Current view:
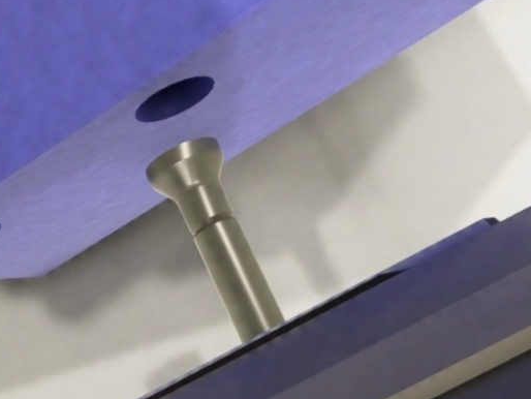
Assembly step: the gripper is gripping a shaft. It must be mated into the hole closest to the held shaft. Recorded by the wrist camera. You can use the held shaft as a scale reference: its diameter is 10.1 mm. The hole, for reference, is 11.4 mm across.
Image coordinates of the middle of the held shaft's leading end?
[180, 154]
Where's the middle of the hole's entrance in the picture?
[175, 99]
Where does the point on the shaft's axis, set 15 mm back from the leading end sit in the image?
[229, 258]
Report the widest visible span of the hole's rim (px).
87
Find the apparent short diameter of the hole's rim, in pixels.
30
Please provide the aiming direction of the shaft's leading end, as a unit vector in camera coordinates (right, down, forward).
[-0.43, -0.85, 0.32]
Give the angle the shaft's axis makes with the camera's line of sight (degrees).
71.2
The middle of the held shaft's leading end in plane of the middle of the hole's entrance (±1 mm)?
No
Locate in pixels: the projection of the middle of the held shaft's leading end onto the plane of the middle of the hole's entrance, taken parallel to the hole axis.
[157, 107]
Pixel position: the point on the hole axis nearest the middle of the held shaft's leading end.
[197, 146]
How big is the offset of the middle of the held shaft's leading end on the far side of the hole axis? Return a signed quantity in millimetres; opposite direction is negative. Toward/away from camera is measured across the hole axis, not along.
-0.3
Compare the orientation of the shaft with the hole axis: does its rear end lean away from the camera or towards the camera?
Towards
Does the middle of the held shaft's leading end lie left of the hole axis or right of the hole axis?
Left
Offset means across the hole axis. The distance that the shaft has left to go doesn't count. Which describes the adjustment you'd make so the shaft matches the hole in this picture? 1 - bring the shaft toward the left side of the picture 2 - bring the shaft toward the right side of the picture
2
